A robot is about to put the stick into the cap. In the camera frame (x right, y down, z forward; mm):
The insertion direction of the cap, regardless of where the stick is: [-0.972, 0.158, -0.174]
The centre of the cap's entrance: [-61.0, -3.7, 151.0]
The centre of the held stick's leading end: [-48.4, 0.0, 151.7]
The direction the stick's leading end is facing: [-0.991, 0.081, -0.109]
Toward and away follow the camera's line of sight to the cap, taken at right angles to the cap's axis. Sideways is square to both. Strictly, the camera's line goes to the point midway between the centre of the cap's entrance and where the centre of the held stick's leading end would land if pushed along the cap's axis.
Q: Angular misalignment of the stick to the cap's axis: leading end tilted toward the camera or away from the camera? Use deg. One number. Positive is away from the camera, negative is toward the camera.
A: 4
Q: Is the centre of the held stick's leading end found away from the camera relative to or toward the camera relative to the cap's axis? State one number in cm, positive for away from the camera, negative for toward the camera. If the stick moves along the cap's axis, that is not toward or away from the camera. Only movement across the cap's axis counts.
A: -0.2
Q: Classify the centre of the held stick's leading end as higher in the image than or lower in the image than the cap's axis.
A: lower
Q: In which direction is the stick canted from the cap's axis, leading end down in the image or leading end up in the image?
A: up
